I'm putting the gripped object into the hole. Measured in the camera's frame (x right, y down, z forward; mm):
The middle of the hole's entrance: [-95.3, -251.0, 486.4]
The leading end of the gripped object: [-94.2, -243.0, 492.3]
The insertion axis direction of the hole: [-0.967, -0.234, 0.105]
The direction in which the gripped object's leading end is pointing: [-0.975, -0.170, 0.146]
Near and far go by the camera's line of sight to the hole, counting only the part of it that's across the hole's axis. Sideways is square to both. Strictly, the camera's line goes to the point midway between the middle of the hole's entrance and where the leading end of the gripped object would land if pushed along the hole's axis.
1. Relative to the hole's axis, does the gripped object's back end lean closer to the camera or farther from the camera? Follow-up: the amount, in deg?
1° closer

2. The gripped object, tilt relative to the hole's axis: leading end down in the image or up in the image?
Down

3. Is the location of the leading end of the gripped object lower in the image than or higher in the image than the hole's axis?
Lower

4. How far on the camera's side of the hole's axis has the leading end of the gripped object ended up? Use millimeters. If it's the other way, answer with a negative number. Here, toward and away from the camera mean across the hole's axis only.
-2.5
